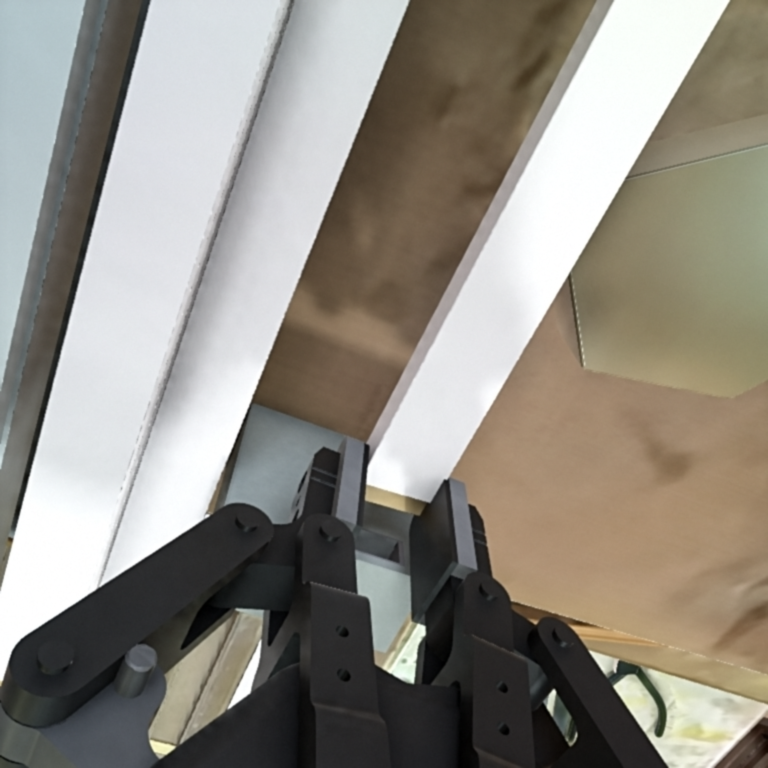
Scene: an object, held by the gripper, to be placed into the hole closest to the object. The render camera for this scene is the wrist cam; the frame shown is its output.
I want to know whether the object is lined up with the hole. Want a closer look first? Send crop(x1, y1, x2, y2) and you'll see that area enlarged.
crop(120, 230, 540, 650)
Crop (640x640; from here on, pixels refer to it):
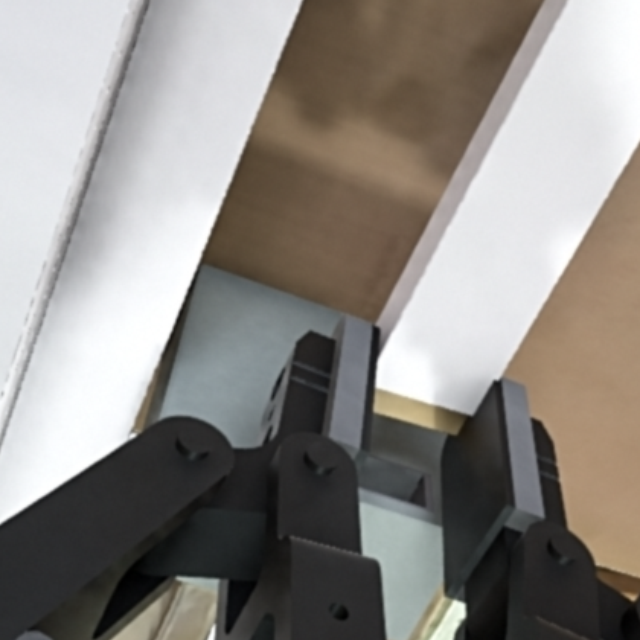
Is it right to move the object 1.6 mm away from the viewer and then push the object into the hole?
Not yet. Roll the object 6 deg clockwise, as seen from its tail end. Then make that move, and slide it straight in.
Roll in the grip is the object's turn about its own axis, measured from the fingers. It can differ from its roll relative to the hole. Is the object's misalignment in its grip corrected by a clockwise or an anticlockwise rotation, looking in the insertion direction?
Clockwise
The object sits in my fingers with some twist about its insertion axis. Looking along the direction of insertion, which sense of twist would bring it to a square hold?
Clockwise
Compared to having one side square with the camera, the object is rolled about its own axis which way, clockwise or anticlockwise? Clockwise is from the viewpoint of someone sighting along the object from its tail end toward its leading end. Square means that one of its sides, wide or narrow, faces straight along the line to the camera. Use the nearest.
Anticlockwise
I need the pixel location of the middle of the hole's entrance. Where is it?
(369,473)
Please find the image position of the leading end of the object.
(403,413)
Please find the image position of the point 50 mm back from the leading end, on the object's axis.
(528,187)
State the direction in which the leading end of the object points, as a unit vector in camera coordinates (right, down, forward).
[-0.42, 0.82, 0.39]
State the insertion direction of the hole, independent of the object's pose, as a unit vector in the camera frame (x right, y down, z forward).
[-0.40, 0.82, 0.41]
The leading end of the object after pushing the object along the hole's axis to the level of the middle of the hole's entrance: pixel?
(368,478)
